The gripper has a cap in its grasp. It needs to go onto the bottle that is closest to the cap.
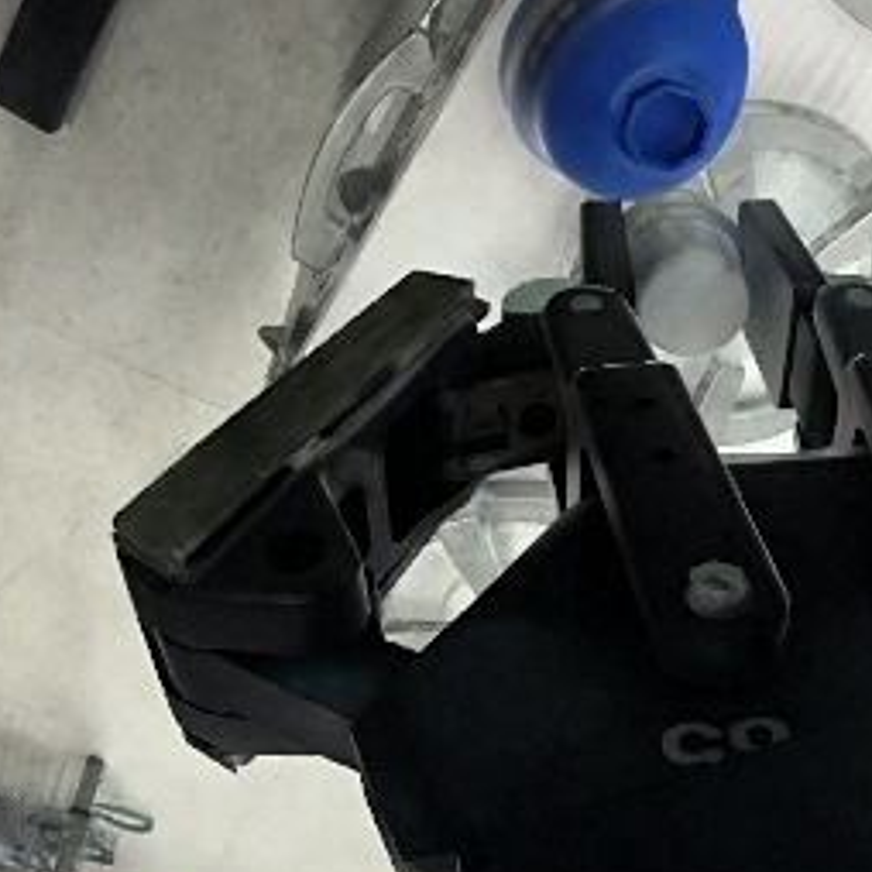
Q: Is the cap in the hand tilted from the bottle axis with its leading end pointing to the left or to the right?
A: right
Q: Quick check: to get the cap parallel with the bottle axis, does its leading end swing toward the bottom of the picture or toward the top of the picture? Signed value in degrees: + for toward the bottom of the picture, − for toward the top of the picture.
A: 1
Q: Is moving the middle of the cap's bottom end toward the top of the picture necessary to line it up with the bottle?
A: yes
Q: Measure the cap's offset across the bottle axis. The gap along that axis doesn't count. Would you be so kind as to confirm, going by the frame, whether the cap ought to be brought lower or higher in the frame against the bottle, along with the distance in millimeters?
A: Higher, 13.9 mm
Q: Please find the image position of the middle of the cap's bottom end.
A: [673, 249]
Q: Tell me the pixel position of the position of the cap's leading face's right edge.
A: [738, 248]
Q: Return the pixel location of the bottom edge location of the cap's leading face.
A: [669, 308]
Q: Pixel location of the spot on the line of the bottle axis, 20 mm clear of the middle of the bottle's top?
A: [694, 158]
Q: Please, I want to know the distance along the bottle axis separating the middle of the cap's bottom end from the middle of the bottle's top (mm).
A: 31.3 mm
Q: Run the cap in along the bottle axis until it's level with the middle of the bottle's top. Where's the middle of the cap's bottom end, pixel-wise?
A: [639, 192]
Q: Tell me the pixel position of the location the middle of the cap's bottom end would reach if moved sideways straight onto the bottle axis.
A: [710, 176]
